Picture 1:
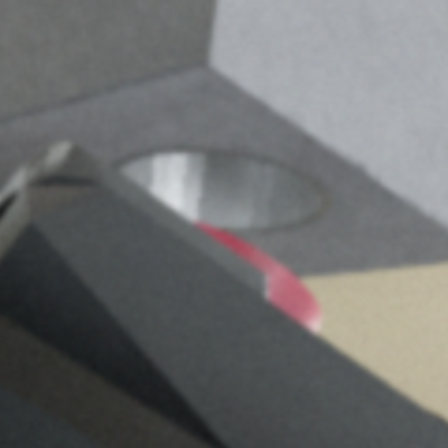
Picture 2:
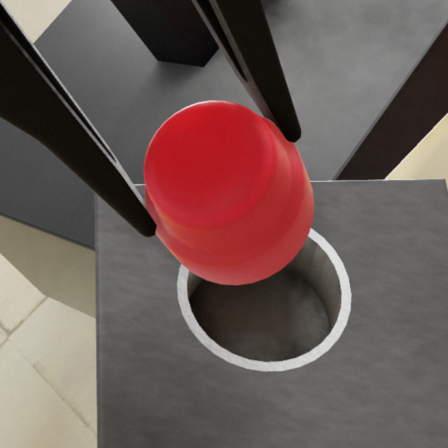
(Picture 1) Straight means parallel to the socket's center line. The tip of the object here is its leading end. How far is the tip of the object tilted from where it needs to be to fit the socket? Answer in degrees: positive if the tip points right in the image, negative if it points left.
+21.2°
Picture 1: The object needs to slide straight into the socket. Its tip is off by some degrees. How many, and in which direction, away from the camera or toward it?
4.0 degrees, away from the camera.
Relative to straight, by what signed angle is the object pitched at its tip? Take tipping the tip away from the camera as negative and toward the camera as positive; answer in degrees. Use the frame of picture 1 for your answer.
-4.0°
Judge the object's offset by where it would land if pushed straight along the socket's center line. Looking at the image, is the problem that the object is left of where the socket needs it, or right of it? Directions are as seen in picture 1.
It's right of it.
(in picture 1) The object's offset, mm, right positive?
3 mm
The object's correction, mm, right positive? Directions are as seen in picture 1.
-3 mm
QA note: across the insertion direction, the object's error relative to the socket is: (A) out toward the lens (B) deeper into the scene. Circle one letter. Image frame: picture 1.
A
